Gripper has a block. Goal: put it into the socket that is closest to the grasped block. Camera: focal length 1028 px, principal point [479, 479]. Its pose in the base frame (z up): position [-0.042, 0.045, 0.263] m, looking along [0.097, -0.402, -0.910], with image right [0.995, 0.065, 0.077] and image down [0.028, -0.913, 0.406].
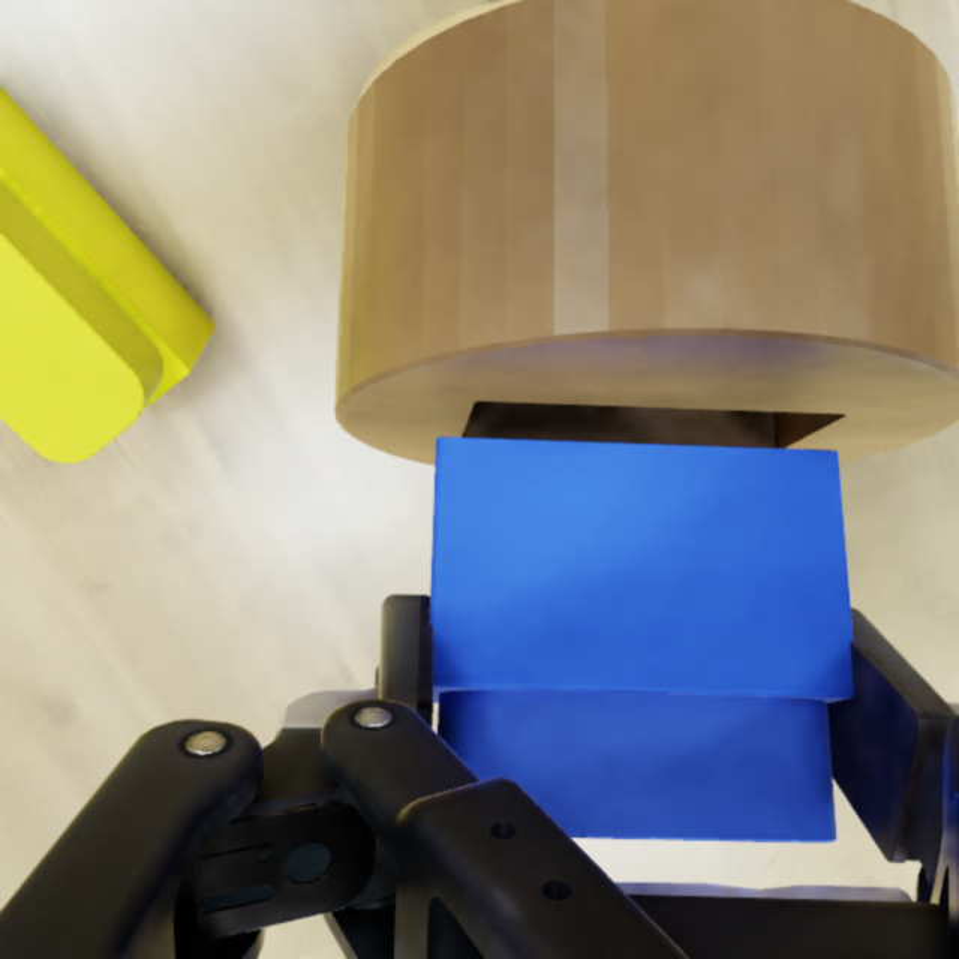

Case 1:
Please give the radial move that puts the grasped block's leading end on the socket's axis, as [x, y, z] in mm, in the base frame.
[6.3, -6.0, -8.8]

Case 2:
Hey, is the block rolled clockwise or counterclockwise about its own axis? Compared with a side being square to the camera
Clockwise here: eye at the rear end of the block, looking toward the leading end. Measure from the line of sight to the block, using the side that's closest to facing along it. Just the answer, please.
Clockwise

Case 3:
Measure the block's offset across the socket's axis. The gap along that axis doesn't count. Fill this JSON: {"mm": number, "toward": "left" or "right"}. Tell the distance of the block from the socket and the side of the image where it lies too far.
{"mm": 3, "toward": "left"}

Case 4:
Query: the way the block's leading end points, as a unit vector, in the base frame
[0.02, 0.76, -0.65]

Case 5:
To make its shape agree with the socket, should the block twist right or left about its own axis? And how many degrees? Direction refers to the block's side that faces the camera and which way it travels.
Right, 3°

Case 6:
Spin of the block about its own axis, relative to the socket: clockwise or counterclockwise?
Counterclockwise

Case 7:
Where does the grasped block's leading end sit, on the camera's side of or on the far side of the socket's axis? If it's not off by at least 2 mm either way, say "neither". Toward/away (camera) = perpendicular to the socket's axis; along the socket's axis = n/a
Camera's side

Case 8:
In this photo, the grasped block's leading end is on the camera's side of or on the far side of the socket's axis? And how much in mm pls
Camera's side, 12 mm

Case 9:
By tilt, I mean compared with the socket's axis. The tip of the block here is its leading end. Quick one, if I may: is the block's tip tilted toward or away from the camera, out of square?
Away

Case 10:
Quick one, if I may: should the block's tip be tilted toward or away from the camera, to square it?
Toward
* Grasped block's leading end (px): [621, 472]
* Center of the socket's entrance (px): [641, 429]
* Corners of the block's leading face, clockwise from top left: [436, 435], [840, 450], [776, 502], [435, 491]
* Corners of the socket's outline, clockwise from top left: [475, 401], [848, 414], [776, 452], [459, 442]
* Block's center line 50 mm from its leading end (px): [627, 778]
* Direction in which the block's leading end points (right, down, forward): [0.02, -0.96, 0.29]
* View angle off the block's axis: 73°
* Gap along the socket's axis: 10 mm
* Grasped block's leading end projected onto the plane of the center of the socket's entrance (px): [620, 414]
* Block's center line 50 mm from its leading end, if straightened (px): [625, 776]
